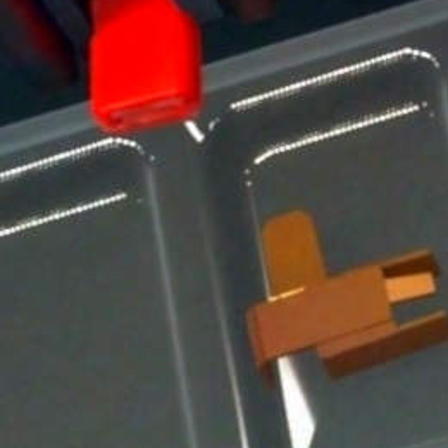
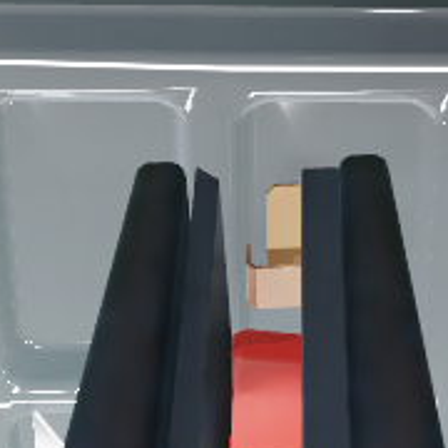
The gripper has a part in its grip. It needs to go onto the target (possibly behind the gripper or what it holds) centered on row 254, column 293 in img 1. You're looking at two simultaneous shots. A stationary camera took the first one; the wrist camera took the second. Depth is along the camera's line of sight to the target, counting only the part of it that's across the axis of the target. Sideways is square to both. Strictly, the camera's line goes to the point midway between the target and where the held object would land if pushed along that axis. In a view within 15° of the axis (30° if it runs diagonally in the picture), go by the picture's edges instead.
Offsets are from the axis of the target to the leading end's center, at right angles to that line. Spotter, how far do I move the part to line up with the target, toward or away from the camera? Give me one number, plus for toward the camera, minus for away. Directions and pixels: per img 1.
+2 mm

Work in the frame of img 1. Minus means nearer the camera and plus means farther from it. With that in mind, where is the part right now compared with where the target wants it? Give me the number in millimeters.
+2 mm

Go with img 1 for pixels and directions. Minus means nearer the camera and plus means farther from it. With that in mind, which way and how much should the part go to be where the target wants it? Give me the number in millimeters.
-2 mm

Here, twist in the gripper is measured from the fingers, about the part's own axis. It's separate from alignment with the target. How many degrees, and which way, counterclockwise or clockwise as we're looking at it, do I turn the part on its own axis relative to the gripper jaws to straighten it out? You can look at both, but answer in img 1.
10 degrees counterclockwise

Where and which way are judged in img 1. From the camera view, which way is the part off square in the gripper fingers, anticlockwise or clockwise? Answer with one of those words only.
clockwise

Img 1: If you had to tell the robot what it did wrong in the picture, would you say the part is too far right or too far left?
I'd say it's too far left.

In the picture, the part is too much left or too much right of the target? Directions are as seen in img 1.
Too much left

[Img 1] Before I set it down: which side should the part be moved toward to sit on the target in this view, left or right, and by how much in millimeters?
Right, 2 millimeters
